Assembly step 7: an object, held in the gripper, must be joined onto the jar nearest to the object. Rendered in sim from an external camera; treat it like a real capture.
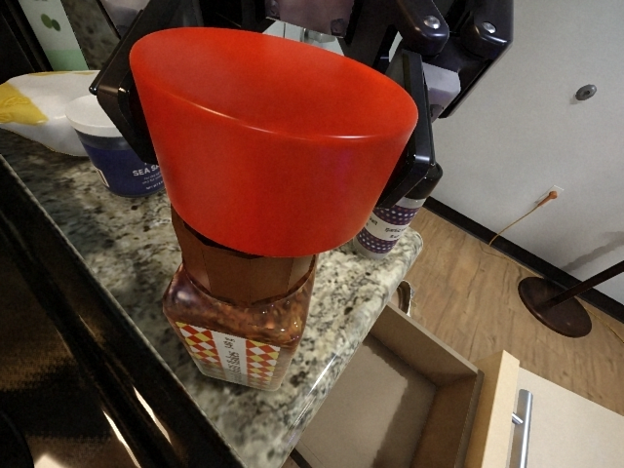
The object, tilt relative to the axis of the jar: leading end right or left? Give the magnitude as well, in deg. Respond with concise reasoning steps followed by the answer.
Leading end at (276, 182)
20 mm back along its center line: (284, 111)
If it were straight, that would be at (282, 111)
The difference has a component of 1.2 px right
At about 4.49 px/mm, that's 1.2 / 4.49 = 0.3 mm
Its back end leans asin(0.3 / 20) = 1° that way, so its leading end points left
Answer: 1 degree left

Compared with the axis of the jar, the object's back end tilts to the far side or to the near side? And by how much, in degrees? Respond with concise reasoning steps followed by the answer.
Leading end at (276, 182)
20 mm back along its center line: (284, 111)
If it were straight, that would be at (282, 111)
The difference has a component of 0.0 px to the far side
At about 1.9 px/mm, that's 0.0 / 1.9 = 0.0 mm
Its back end leans asin(0.0 / 20) = 0° that way
Answer: 0 degrees

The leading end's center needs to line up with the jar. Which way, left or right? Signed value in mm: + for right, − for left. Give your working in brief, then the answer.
Leading end at (276, 182), jar at (252, 197)
Gap along the axis ≈ 10.8 mm
Pushed straight on, it lands at (273, 210)
Its miss has a component of 21.2 px right
Scale that way ≈ 3.17 px/mm
Offset = 21.2 / 3.17 = 6.7 mm
Answer: -6.7

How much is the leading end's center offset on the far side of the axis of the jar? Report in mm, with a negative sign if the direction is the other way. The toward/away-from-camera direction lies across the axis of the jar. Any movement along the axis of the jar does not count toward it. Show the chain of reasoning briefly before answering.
Leading end at (276, 182), jar at (252, 197)
Gap along the axis ≈ 10.8 mm
Pushed straight on, it lands at (273, 210)
Its miss has a component of 11.5 px to the near side
Scale that way ≈ 2.09 px/mm
Offset = 11.5 / 2.09 = 5.5 mm
Answer: -5.5

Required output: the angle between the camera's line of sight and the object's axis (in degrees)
53
